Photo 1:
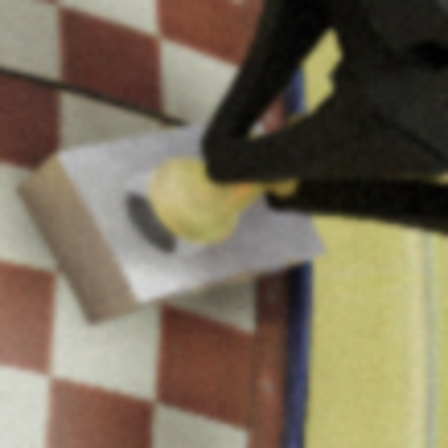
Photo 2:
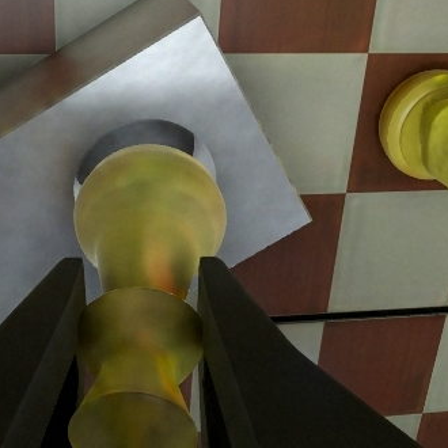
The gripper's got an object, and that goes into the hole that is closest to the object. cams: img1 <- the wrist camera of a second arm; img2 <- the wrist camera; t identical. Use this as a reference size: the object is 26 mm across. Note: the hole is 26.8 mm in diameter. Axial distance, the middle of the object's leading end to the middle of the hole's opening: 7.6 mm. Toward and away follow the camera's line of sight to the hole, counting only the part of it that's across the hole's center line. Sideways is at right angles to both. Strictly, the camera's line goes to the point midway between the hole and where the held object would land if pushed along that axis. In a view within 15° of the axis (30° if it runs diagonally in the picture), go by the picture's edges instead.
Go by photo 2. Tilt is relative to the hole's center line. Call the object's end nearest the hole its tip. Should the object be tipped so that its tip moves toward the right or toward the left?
Its tip should move toward the left.
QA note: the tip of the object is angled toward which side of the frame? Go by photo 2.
Right
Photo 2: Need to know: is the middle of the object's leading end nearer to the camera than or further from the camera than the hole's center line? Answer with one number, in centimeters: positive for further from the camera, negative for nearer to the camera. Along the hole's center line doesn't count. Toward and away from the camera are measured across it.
-0.04
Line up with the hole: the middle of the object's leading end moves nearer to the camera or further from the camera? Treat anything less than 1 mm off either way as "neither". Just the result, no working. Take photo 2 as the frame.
neither
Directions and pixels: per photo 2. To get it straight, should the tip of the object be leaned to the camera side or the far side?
Lean it 5° to the far side.
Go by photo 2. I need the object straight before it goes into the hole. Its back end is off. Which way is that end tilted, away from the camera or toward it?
Away from the camera.
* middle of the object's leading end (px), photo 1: (182, 206)
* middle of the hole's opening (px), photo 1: (168, 212)
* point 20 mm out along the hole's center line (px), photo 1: (204, 192)
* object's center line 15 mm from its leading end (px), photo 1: (219, 188)
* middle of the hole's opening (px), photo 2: (146, 187)
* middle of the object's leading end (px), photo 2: (151, 203)
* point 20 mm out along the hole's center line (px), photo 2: (164, 237)
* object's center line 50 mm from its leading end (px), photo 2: (133, 432)
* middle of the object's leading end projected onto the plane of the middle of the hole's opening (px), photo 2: (144, 185)
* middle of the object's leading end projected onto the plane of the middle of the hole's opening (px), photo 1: (169, 214)
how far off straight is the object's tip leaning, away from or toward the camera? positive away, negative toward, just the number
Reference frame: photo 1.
-14°
